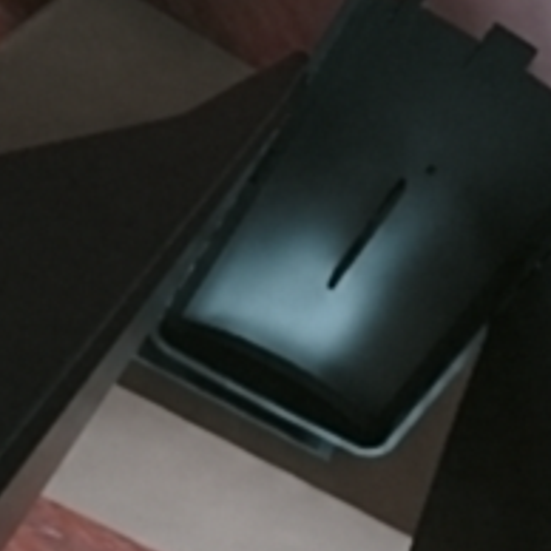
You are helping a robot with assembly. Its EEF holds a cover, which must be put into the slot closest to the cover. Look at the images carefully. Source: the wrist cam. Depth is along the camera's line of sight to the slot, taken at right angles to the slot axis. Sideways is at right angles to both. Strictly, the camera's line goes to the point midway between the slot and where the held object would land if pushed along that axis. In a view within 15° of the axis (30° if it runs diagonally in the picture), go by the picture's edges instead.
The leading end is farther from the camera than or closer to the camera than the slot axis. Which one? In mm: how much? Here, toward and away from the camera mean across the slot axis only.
Closer, 1 mm
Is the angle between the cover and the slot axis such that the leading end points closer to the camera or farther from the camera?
Closer
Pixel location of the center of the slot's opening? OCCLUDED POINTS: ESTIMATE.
[208, 352]
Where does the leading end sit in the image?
[267, 385]
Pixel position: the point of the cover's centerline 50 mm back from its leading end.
[470, 106]
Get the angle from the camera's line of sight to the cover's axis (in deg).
47°
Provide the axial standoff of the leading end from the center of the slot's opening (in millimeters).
3 mm
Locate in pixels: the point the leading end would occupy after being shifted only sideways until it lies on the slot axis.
[216, 341]
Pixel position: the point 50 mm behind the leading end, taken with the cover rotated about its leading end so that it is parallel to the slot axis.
[456, 165]
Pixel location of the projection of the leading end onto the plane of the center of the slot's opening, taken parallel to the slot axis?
[258, 396]
